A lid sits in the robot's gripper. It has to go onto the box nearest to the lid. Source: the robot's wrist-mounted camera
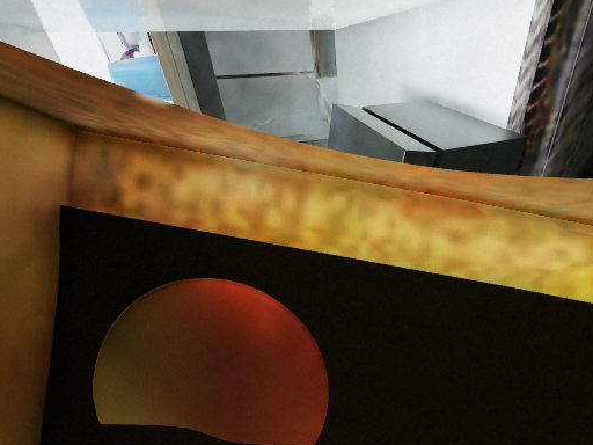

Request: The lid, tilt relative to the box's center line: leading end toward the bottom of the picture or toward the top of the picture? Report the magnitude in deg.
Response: 9 degrees down
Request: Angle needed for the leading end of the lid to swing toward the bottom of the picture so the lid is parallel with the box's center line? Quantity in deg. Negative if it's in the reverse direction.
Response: -9
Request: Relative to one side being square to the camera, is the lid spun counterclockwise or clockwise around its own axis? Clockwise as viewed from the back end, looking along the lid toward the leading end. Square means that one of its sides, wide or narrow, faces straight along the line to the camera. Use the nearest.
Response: clockwise
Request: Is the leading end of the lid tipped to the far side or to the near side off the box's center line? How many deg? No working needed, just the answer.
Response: 6 degrees to the far side
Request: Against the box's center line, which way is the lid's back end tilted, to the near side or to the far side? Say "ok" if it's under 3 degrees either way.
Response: near side
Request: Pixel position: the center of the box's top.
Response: [389, 196]
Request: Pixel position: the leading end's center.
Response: [372, 198]
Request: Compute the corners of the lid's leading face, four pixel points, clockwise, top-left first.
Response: [355, 106], [437, 152], [389, 297], [336, 224]
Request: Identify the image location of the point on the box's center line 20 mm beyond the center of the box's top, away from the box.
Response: [364, 201]
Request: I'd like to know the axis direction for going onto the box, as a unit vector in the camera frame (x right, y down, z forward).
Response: [0.92, -0.25, 0.31]
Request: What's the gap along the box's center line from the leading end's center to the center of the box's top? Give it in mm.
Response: 13.2 mm
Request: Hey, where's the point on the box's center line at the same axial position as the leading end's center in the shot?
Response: [372, 200]
